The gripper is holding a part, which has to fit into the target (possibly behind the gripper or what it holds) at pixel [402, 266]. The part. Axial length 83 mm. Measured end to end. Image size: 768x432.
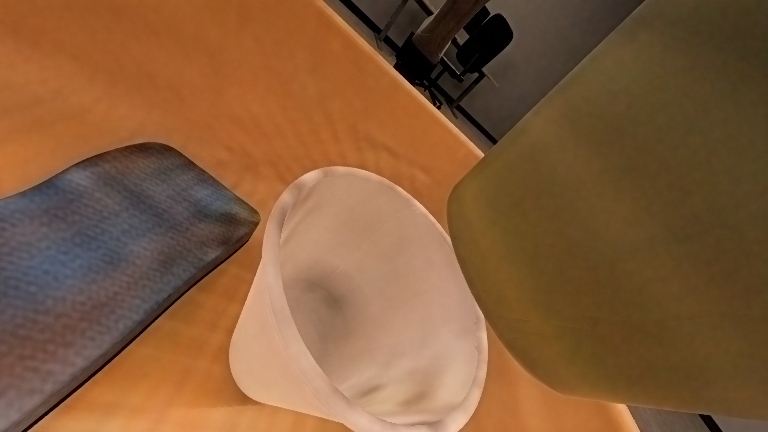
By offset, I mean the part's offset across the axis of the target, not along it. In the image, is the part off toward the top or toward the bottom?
Bottom
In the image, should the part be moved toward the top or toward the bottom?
Top
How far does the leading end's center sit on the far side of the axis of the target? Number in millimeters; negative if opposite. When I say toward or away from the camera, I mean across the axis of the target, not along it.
4
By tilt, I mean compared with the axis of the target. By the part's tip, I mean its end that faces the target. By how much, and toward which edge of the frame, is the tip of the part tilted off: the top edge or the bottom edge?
3.7° toward the top edge
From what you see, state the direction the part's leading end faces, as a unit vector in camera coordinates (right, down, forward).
[-0.64, 0.49, 0.59]
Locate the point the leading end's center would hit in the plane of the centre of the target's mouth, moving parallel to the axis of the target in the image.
(432, 306)
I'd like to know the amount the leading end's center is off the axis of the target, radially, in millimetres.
16
